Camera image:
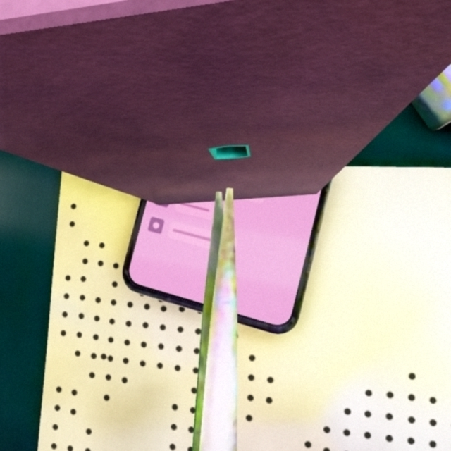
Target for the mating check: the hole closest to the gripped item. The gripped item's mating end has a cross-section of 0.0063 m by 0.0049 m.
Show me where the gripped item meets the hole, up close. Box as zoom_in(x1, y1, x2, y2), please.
zoom_in(100, 110, 320, 330)
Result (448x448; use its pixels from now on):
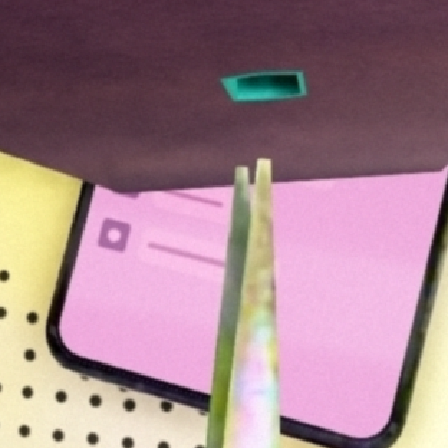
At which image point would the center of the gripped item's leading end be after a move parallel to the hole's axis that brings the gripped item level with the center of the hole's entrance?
(250, 113)
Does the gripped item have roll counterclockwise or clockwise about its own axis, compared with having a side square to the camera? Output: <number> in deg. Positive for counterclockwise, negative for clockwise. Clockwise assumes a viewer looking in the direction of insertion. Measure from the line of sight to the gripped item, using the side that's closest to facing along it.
-27
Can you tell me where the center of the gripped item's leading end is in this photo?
(253, 162)
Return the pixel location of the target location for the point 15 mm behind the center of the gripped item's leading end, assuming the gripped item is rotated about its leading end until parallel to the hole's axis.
(260, 296)
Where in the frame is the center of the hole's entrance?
(265, 87)
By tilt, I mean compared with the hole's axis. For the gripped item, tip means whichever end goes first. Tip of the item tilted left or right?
Right
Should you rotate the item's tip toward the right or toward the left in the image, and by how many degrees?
Toward the left, 5°
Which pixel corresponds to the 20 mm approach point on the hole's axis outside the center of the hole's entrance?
(276, 293)
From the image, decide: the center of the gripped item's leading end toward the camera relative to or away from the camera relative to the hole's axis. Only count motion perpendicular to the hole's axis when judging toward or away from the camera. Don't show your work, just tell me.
away
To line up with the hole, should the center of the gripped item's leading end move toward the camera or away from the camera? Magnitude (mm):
10.0 mm toward
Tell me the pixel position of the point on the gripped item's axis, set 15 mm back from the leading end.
(247, 296)
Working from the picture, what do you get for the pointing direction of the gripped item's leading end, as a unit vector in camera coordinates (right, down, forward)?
[0.04, -1.00, 0.07]
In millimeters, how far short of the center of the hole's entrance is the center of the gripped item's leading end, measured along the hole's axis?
5.6 mm
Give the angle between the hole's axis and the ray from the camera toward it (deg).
74
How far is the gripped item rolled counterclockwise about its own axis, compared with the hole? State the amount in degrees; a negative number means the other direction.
-35
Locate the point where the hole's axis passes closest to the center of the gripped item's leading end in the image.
(268, 143)
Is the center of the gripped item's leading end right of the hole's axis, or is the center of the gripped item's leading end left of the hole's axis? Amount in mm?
1.7 mm left
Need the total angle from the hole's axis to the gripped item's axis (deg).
5
